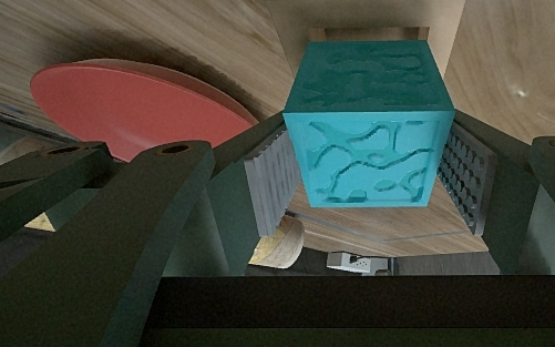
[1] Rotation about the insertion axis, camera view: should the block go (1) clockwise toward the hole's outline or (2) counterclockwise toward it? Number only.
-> 2
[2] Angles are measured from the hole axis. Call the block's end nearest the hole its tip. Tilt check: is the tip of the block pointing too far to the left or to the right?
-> left
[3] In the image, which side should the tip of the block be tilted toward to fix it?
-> Right
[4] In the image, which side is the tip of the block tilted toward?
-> Left
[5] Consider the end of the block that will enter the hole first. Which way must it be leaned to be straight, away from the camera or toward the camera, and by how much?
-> Toward the camera, 14°
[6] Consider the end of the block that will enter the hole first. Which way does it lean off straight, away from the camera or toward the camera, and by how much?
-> Away from the camera, 14°
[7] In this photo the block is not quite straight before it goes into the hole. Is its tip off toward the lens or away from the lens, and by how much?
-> Away from the lens, 14°
